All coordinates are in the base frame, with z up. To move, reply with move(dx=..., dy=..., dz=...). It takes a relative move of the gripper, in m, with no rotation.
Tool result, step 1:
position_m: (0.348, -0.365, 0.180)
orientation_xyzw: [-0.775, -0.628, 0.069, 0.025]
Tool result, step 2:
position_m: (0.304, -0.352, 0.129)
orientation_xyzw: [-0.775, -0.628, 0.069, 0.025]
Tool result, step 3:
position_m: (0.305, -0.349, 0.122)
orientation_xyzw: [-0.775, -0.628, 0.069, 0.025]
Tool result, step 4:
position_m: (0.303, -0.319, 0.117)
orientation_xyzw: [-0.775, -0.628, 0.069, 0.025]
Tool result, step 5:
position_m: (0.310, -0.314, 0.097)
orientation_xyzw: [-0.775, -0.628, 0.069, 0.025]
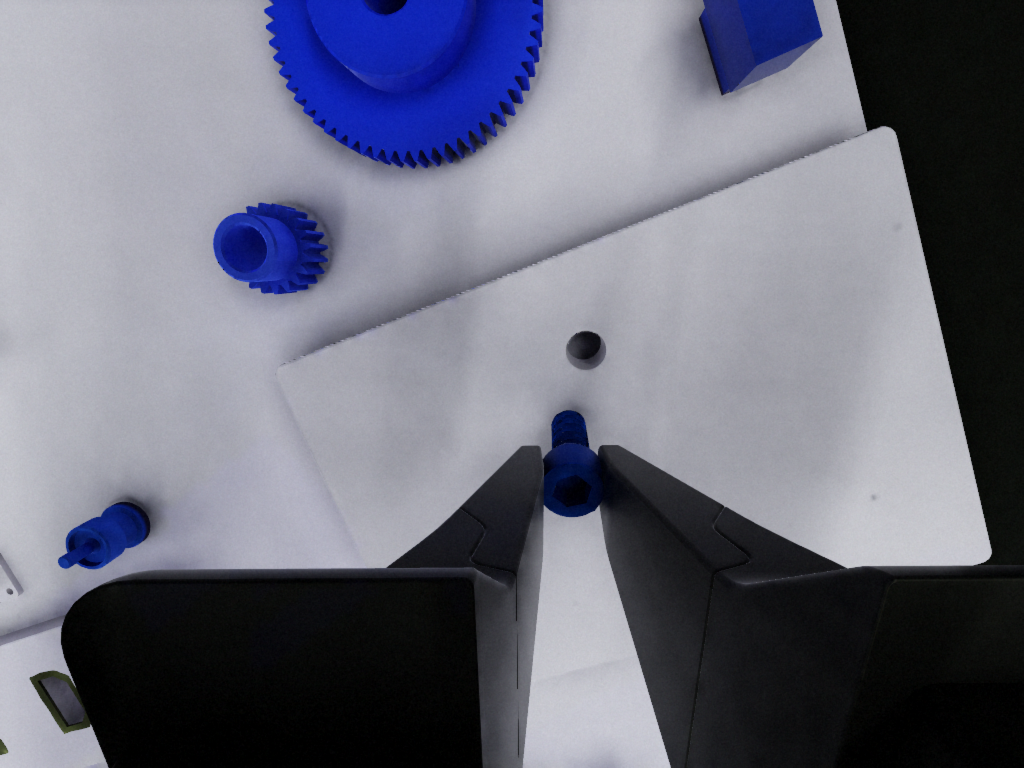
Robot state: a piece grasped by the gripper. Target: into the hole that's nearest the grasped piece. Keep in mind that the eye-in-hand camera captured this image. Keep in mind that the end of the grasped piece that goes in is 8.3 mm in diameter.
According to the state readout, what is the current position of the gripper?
(0.310, -0.314, 0.097)
